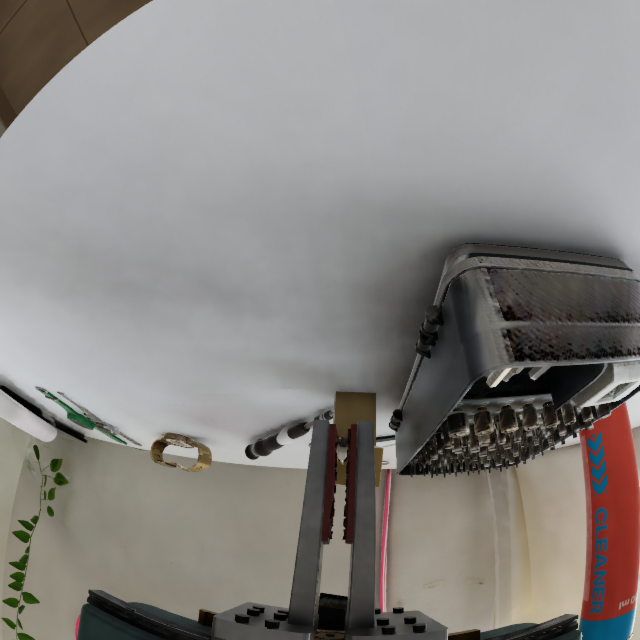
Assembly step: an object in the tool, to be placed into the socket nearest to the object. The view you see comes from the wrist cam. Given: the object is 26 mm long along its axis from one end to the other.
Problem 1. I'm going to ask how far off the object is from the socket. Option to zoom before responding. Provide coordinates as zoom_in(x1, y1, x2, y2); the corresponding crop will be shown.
zoom_in(290, 420, 390, 520)
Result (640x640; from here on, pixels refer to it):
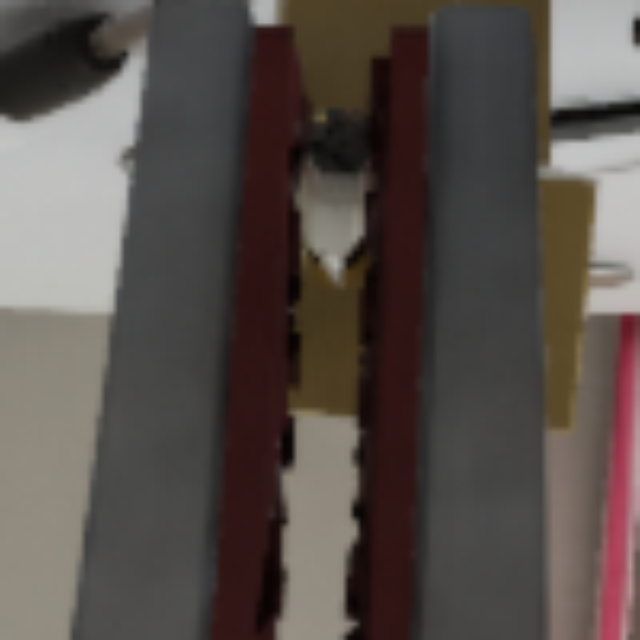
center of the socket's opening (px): [337, 253]
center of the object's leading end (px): [327, 264]
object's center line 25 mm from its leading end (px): [339, 144]
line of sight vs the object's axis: 16°
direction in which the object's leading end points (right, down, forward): [0.03, 0.67, 0.74]
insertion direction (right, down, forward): [0.07, 0.36, 0.93]
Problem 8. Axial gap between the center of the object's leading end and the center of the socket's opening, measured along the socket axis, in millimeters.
Can't tell exactly from nearly end-on: about 12 to 29 mm. A side view would settle it.
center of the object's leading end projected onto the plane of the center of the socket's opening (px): [328, 248]
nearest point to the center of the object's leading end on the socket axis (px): [338, 270]
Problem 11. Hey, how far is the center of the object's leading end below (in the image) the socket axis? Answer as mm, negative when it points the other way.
-0.4
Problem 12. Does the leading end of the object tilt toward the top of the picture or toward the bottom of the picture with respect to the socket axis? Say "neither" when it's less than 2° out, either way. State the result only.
down
